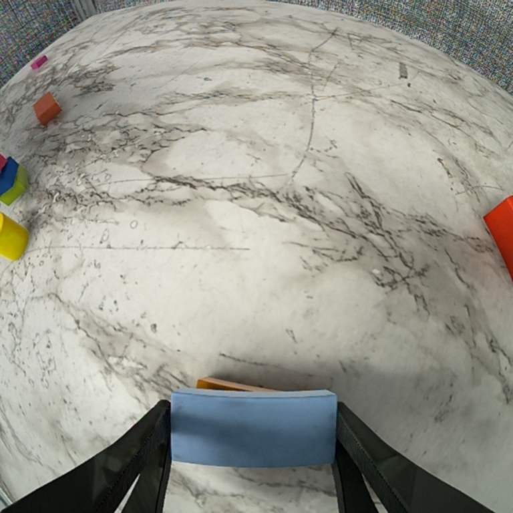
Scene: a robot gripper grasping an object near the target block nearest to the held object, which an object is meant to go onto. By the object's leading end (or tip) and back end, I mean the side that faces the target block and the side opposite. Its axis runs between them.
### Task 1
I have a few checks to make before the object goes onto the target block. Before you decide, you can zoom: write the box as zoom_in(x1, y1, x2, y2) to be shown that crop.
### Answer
zoom_in(120, 253, 380, 513)
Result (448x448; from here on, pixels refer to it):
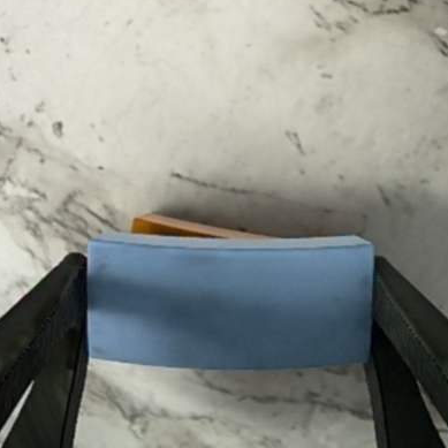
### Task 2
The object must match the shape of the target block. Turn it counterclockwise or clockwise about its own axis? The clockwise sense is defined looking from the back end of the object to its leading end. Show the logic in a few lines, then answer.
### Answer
Across its leading end, its midline runs from (104, 285) to (355, 289)
Matched to the target block, that would run from (105, 267) to (353, 307)
So it's rolled about 9° counterclockwise
So: Clockwise
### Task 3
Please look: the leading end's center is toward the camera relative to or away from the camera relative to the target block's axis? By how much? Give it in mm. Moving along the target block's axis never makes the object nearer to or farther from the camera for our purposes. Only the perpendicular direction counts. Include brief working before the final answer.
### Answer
Leading end at (229, 294), target block at (233, 292)
Gap along the axis ≈ 7.8 mm
Pushed straight on, it lands at (231, 286)
Its miss has a component of 5.6 px toward the camera
Scale that way ≈ 3.6 px/mm
Offset = 5.6 / 3.6 = 1.6 mm
So: Toward, 1.6 mm
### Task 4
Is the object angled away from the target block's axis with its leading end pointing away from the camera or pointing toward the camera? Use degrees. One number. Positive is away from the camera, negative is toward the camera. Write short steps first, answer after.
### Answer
If it were straight, the object would be seen about 17° from end-on
It's seen about 16° from end-on
Its back end leans 17 - 16 = 1° toward the camera, so its leading end points away from the camera
So: 1
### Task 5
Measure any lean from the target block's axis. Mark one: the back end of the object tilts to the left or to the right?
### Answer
right
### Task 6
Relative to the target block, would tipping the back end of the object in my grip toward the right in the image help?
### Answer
No
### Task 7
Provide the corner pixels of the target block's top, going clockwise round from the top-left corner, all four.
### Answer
(132, 216), (356, 254), (334, 354), (114, 315)
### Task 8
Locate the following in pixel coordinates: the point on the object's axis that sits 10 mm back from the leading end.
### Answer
(230, 306)
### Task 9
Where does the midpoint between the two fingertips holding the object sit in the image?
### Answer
(230, 278)
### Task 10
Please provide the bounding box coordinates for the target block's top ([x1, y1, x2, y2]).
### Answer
[114, 216, 356, 354]
